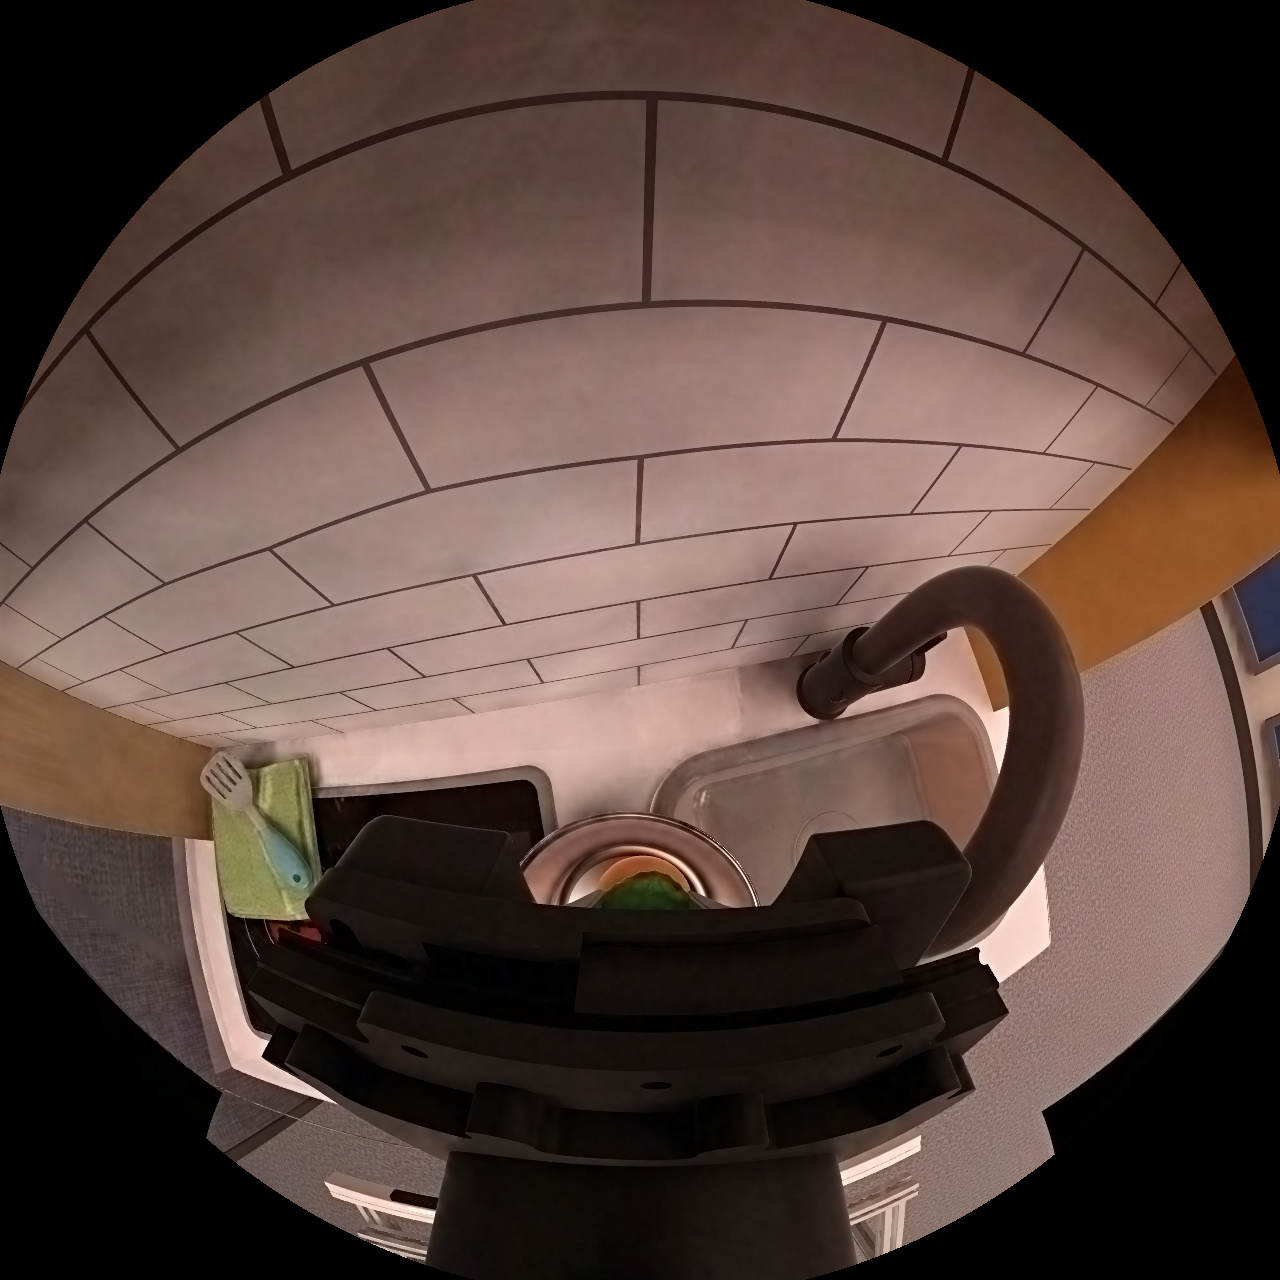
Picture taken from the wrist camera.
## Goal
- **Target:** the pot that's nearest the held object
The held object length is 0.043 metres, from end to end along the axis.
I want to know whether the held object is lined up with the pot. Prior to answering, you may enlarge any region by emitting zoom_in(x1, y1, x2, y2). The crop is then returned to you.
zoom_in(280, 640, 850, 1210)
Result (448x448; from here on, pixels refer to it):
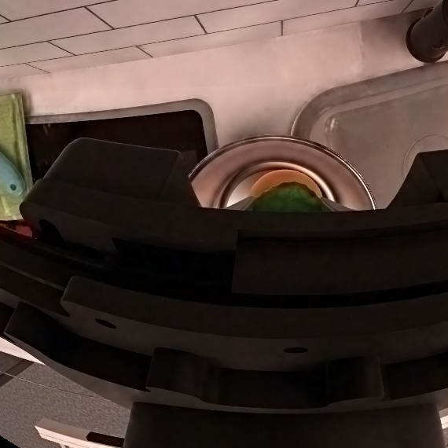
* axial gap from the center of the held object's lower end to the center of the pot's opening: 18.7 mm
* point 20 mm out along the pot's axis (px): (274, 243)
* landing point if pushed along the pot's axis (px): (284, 197)
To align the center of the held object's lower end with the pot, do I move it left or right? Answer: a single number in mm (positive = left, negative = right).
5.4
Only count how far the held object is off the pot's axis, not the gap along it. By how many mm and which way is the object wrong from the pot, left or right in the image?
5.4 mm right
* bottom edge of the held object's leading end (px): (285, 236)
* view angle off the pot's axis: 15 deg
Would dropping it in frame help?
Yes
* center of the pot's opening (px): (274, 234)
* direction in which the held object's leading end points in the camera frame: [0.01, 0.39, 0.92]
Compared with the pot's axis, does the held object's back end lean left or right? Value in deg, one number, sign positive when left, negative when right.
1
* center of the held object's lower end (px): (285, 203)
